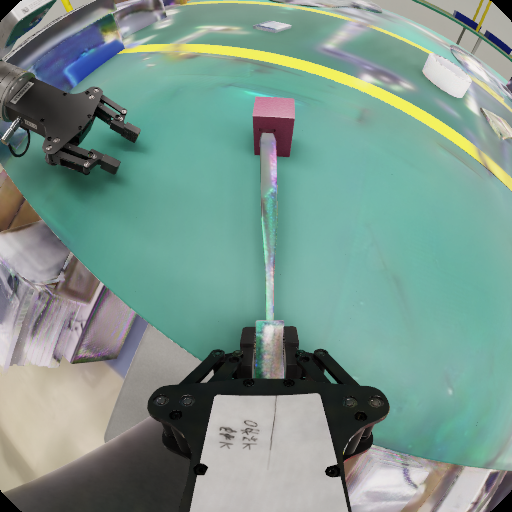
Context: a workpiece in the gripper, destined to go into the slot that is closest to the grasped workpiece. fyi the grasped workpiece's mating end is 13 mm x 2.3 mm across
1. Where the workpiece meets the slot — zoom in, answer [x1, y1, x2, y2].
[210, 90, 310, 190]
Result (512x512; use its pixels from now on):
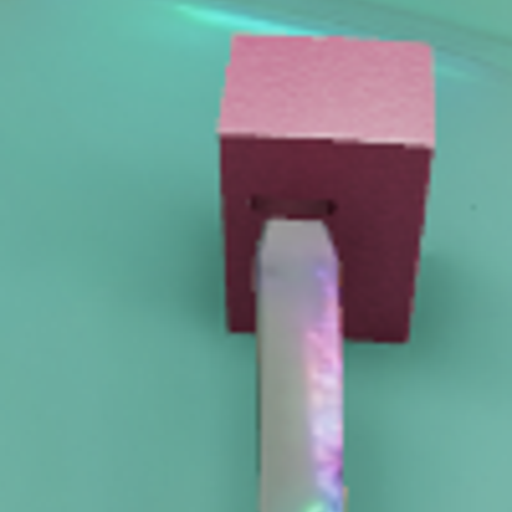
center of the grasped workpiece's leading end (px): (295,223)
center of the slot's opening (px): (291,205)
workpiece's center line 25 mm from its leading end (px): (298,343)
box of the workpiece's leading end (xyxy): [262, 217, 328, 229]
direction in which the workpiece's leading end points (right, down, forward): [0.01, -0.97, 0.24]
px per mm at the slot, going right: 6.1
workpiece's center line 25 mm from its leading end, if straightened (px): (285,334)
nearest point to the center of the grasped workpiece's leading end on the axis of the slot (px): (289,232)
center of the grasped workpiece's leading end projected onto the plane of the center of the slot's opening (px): (297,196)
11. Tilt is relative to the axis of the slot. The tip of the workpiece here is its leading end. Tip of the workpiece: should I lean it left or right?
Right.
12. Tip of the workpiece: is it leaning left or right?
Left.
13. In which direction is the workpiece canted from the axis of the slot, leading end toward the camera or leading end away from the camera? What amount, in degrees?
toward, 4°
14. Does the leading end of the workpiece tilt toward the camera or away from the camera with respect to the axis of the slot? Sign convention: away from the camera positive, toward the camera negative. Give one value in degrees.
-4
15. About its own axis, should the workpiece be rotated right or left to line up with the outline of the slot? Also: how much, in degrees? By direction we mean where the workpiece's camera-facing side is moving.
left, 7°
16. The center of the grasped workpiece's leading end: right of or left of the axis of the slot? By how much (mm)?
right, 1 mm
